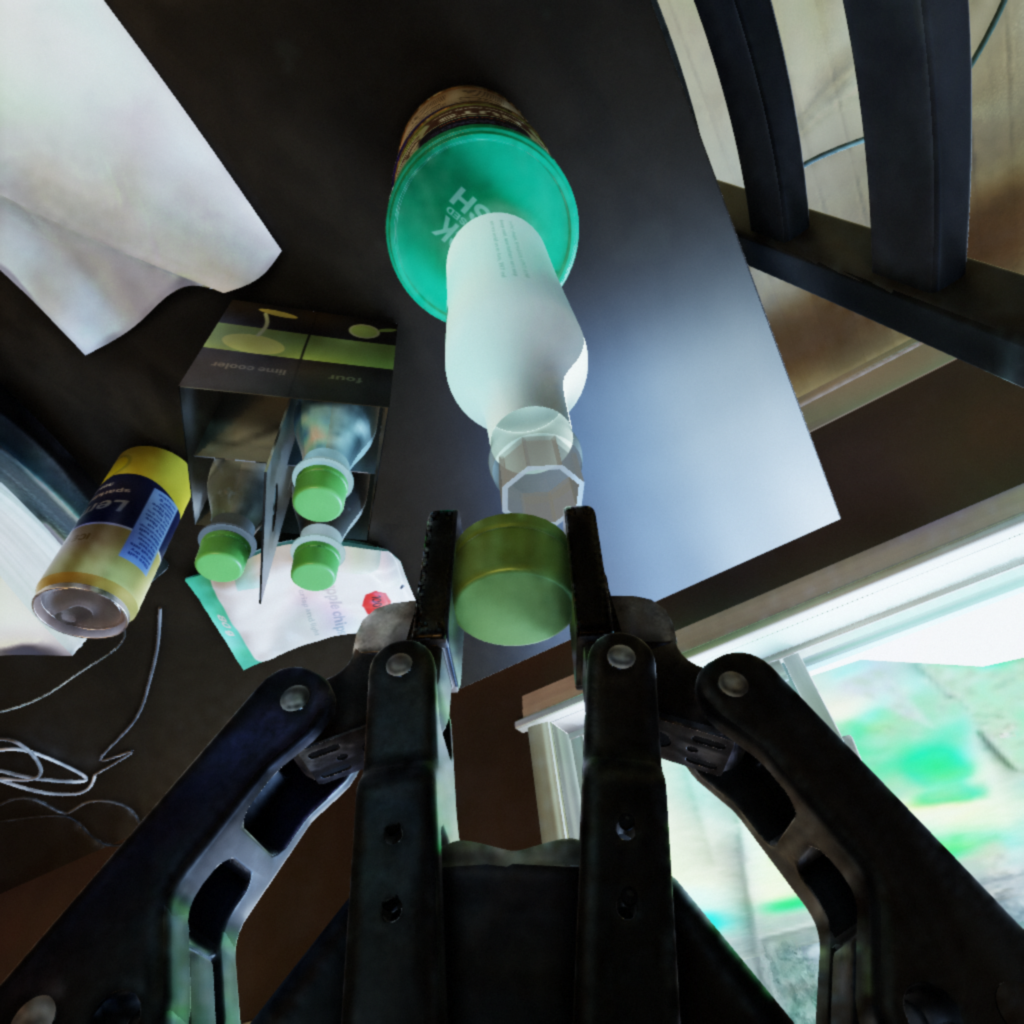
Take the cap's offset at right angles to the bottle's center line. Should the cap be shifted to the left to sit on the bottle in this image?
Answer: No
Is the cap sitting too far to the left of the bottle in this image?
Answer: Yes
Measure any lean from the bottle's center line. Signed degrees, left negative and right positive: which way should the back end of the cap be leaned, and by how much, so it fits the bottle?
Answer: +5°
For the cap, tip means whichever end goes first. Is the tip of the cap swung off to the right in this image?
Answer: Yes.
